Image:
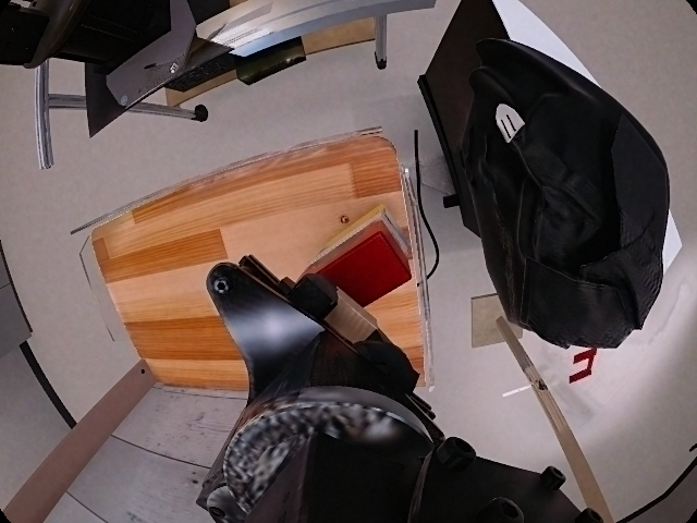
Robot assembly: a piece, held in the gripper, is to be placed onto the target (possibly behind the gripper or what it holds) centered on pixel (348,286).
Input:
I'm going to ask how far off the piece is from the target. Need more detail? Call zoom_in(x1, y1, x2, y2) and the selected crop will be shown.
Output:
zoom_in(220, 170, 490, 440)
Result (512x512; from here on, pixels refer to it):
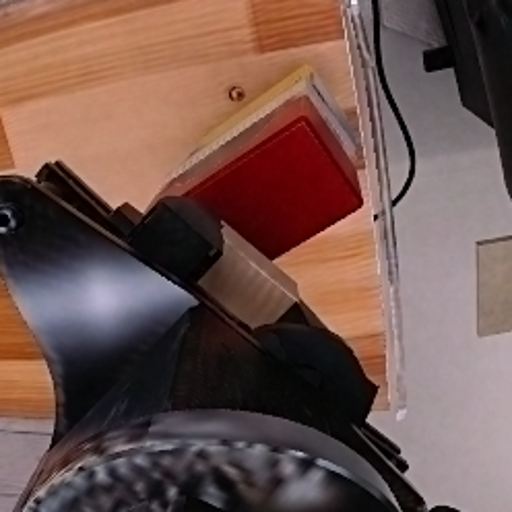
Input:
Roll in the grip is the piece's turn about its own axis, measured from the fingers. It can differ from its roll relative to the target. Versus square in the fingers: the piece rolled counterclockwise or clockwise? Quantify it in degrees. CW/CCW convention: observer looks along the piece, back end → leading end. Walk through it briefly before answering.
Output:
Across its leading end, its midline runs from [183, 256] to [262, 321]
Square in the fingers, that would run from [184, 255] to [261, 322]
So it's rolled about 2° counterclockwise
Answer: Counterclockwise, 2 degrees
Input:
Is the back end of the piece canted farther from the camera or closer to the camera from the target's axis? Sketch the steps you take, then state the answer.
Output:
If it were straight, the piece would be seen about 32° from end-on
It's seen about 21° from end-on
Its back end leans 32 - 21 = 11° closer to the camera, so its leading end points farther from the camera
Answer: Closer
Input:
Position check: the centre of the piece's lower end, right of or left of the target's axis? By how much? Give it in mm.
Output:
Left, 0.1 mm
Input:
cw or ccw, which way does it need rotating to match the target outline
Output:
cw
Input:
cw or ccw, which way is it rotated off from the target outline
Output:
ccw
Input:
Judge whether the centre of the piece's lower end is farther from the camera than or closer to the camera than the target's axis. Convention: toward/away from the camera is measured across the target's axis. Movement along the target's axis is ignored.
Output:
Farther
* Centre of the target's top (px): [243, 220]
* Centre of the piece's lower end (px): [223, 289]
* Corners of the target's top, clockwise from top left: [128, 231], [304, 114], [367, 206], [191, 308]
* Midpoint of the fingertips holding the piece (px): [226, 285]
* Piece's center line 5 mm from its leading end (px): [222, 295]
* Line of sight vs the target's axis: 25 degrees
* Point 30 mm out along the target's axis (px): [228, 273]
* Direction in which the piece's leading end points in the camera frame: [0.04, -0.15, 0.99]
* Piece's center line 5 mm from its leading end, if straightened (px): [220, 298]
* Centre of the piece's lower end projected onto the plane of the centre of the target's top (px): [227, 276]
